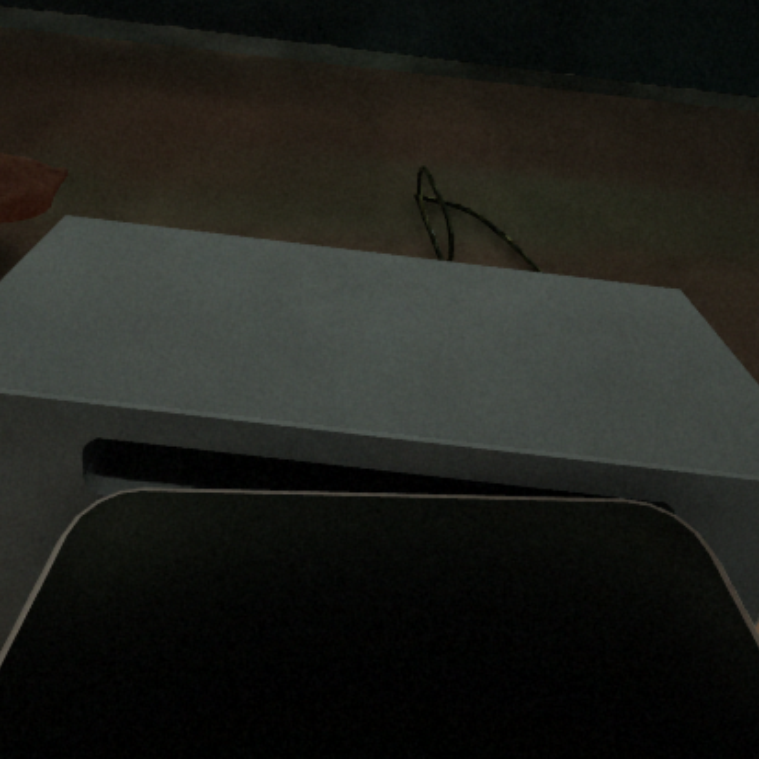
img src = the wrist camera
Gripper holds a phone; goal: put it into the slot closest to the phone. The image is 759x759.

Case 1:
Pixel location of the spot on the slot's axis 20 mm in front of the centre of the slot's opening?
(382, 666)
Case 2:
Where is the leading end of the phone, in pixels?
(379, 509)
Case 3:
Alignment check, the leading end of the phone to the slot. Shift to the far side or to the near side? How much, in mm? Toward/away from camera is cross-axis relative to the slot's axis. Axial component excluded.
0.0 mm
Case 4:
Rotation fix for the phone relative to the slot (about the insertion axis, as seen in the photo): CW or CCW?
CW
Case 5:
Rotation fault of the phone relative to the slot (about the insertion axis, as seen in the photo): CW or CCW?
CCW
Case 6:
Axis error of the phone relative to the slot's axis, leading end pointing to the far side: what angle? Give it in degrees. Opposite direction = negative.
1
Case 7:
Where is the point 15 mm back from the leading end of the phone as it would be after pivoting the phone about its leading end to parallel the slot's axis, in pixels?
(382, 631)
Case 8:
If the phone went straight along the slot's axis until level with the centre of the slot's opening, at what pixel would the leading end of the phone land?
(379, 499)
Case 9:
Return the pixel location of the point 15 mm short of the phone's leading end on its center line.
(380, 629)
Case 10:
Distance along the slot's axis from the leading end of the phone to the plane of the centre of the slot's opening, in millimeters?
1.5 mm
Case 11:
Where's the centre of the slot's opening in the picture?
(378, 499)
